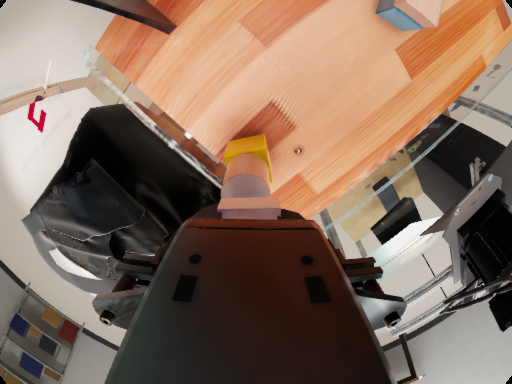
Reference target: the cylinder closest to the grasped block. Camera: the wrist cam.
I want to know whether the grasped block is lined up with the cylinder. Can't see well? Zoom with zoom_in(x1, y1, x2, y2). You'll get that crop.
zoom_in(200, 160, 320, 280)
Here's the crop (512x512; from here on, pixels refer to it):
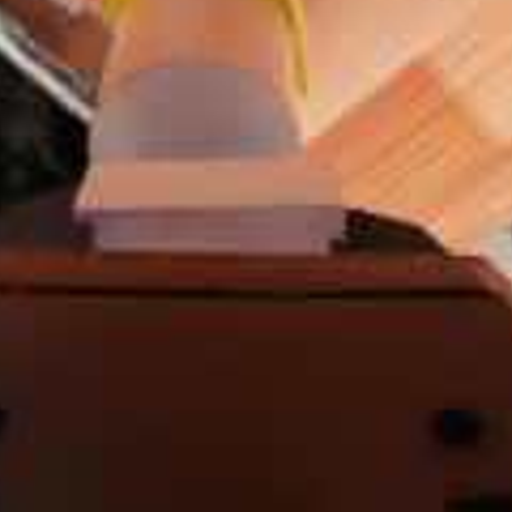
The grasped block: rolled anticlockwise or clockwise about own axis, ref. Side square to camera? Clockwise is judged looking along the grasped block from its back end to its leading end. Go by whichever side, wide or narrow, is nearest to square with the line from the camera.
anticlockwise
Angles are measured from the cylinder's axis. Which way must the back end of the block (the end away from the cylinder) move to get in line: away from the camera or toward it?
Away from the camera
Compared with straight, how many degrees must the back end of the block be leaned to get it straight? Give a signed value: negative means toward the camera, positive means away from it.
+13°
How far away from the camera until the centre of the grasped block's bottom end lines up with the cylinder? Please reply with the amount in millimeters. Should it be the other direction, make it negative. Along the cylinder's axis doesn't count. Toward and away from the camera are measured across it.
-8
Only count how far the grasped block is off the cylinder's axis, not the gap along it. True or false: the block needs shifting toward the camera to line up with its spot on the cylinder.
True
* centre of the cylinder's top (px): [193, 155]
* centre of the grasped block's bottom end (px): [214, 266]
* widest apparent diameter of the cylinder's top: 215 px
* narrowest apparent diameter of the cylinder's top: 179 px
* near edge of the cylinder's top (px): [199, 58]
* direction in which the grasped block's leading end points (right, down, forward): [-0.01, -0.33, 0.94]
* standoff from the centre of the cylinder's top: 14 mm
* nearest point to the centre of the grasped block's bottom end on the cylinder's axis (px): [188, 216]
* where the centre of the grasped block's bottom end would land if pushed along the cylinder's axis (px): [216, 203]
